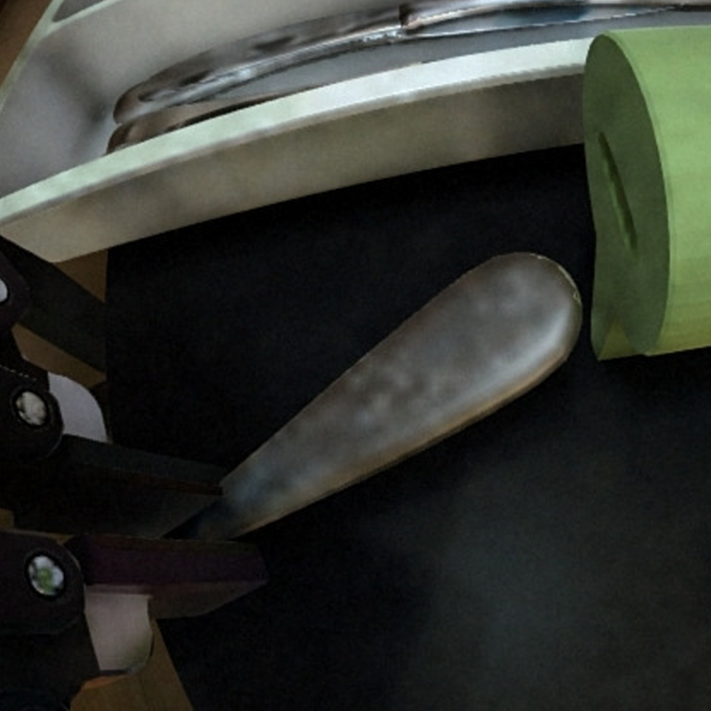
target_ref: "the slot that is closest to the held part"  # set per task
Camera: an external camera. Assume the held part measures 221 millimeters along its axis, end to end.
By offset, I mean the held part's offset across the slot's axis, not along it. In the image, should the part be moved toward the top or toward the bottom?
Top

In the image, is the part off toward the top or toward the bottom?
Bottom

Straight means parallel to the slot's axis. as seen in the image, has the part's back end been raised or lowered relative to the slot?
it's been lowered.

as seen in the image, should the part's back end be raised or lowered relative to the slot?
it should be raised.

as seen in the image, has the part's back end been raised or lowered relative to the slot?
it's been lowered.

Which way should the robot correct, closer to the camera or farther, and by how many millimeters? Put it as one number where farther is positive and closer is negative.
-1.9 mm

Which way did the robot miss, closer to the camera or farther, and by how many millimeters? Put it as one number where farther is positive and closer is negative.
+1.9 mm
